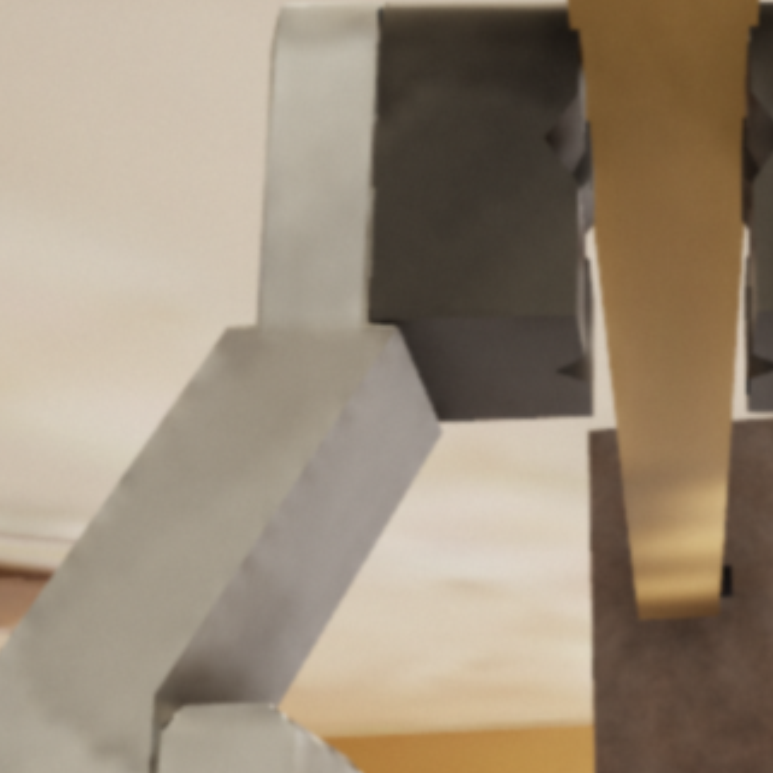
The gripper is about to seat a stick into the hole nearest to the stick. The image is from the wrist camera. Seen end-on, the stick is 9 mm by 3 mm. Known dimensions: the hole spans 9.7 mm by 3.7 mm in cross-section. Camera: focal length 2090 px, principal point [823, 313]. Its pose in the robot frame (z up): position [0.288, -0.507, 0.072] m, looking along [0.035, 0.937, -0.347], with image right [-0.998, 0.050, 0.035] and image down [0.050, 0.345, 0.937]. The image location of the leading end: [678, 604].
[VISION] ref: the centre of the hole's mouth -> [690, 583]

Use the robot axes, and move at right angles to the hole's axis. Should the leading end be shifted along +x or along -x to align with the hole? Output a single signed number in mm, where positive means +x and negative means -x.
-0.5
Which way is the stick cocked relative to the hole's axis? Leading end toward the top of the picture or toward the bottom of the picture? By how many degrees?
up, 1°
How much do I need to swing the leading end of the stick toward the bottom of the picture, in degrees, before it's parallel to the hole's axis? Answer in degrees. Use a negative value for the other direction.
1
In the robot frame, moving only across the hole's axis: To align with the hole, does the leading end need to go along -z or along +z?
-z
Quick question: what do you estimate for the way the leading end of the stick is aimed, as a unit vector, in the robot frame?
[0.11, 0.99, -0.01]
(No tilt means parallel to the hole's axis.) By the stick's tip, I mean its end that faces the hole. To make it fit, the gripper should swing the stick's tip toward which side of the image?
Right
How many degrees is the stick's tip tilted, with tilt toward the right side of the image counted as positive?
-6°
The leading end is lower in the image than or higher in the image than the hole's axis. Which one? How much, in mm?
lower, 4.4 mm
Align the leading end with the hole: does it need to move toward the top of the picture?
yes
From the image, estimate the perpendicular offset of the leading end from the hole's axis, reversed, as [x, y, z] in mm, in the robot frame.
[-0.5, 0.0, -4.4]
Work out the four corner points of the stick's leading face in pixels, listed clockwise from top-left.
[638, 593], [717, 590], [718, 616], [638, 619]
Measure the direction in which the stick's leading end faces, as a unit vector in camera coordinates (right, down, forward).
[-0.06, 0.33, 0.94]
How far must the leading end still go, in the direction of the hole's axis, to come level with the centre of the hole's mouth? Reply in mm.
Hard to tell when looking along the axis: probably 0 to 23 mm. A look from the side would help.
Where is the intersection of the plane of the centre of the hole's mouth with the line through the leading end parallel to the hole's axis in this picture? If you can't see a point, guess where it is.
[686, 620]
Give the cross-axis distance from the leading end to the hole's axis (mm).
4.4 mm
